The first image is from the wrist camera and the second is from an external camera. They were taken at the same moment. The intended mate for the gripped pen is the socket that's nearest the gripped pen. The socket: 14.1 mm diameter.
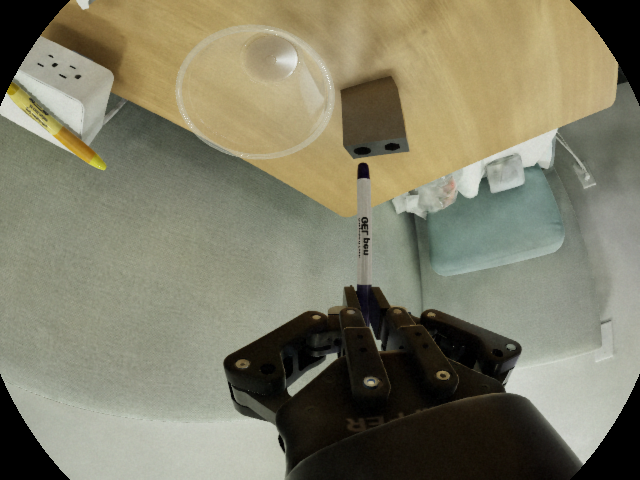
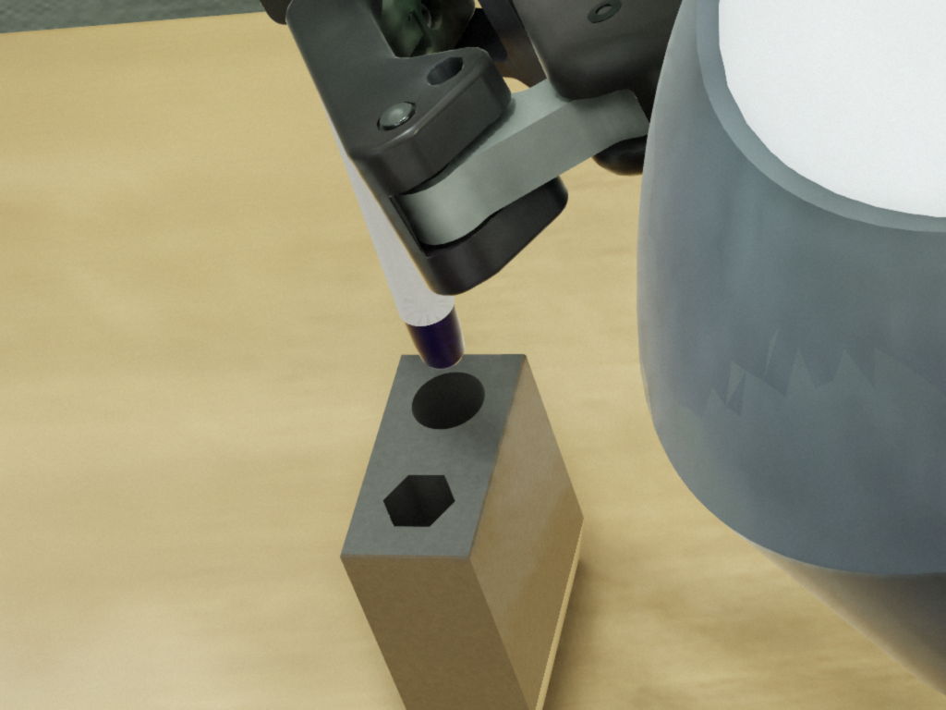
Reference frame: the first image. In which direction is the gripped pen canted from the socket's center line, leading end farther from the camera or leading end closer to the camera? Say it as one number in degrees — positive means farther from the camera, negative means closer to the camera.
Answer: 0
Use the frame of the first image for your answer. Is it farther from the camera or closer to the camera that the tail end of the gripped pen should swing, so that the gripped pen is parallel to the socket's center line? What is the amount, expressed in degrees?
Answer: 0 deg
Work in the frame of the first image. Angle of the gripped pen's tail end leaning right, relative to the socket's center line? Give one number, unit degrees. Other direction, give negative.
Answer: -1
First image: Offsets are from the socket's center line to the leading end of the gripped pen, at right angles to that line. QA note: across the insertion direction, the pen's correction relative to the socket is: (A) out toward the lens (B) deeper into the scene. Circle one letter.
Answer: B
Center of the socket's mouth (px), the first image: (362, 151)
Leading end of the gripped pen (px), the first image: (362, 163)
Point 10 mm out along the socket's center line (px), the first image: (363, 162)
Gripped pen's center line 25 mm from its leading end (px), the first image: (363, 193)
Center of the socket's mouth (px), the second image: (448, 400)
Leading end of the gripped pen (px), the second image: (445, 359)
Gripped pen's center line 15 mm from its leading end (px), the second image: (425, 302)
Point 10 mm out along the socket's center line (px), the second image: (434, 364)
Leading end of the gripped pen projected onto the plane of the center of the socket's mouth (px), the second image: (462, 403)
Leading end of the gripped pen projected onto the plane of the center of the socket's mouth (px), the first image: (362, 149)
